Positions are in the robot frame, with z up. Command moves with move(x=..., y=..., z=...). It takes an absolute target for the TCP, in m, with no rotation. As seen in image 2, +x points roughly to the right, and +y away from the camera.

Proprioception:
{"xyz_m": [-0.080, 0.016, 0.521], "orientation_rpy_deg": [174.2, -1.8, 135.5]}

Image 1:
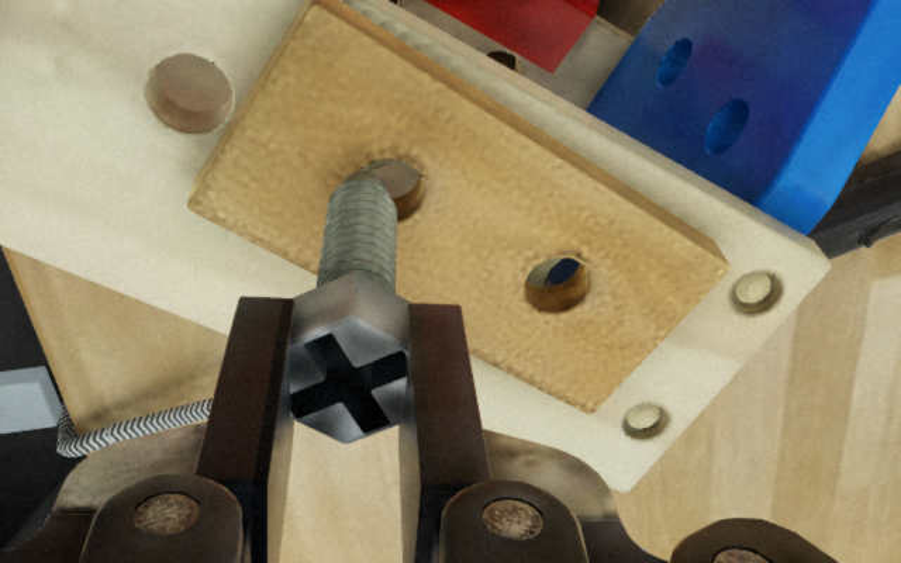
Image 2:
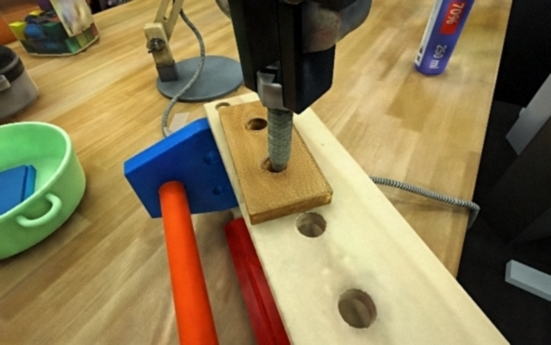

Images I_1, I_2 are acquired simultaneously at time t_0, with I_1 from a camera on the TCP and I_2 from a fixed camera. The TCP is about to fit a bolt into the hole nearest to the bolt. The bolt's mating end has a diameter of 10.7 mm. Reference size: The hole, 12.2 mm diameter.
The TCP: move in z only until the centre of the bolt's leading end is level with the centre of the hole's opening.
move(x=-0.080, y=0.016, z=0.518)
